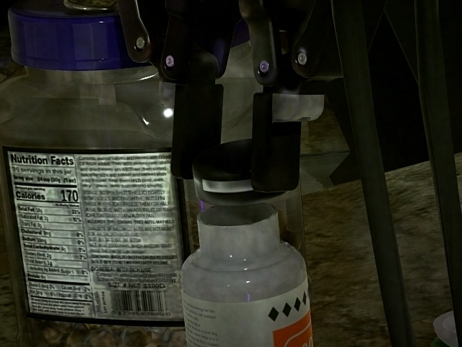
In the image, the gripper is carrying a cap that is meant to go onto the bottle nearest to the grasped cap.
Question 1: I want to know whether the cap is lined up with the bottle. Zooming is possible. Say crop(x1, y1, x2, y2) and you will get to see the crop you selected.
crop(180, 100, 340, 260)
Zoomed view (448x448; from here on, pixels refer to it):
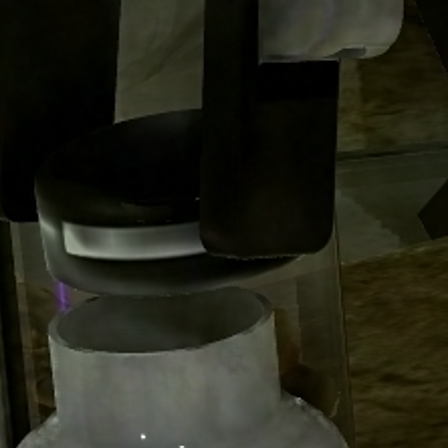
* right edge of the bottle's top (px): (274, 307)
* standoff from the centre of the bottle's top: 6.9 mm
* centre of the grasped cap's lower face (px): (187, 246)
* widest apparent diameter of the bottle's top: 225 px
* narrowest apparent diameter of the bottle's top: 70 px
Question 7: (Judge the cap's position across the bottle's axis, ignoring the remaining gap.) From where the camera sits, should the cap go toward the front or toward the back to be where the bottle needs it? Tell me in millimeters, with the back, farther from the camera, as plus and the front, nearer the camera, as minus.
-10.3 mm
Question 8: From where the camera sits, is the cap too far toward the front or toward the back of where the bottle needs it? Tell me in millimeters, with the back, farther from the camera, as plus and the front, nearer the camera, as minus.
+10.3 mm
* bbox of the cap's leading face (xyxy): [47, 197, 327, 299]
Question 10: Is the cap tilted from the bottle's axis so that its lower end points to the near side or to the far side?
far side
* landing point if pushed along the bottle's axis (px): (191, 292)
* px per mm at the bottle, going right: 7.2
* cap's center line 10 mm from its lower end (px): (176, 180)
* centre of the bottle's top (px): (160, 318)
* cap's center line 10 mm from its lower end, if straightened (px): (180, 179)
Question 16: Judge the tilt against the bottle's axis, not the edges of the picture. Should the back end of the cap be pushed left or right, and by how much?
Right, 3°
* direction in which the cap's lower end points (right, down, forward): [0.14, 0.94, 0.32]
